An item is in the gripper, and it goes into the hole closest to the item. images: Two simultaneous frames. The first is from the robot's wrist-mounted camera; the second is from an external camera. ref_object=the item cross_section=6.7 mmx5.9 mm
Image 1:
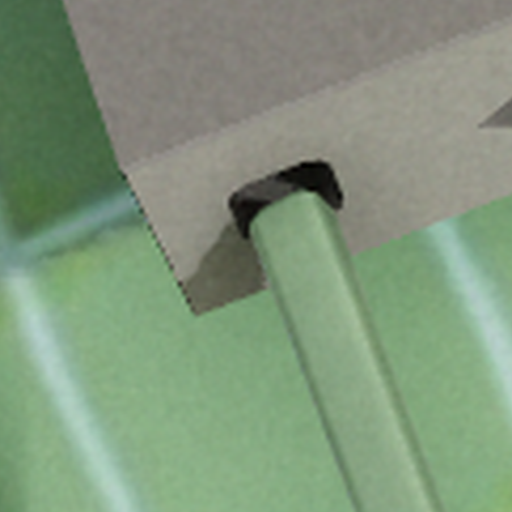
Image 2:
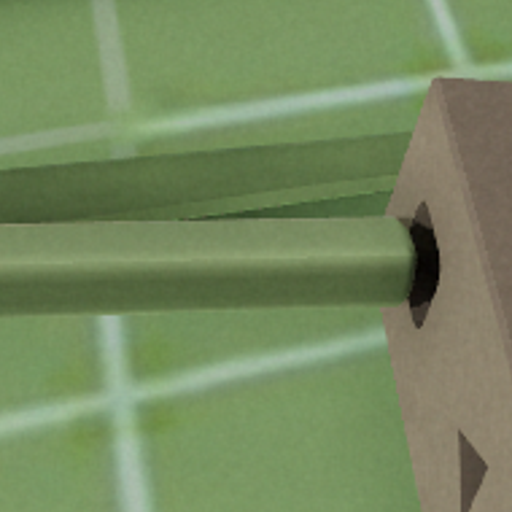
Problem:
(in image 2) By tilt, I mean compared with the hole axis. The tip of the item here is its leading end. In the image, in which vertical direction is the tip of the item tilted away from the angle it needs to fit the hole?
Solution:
Up

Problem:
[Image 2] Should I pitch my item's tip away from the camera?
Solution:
Yes.

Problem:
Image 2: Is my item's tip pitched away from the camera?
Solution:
No.
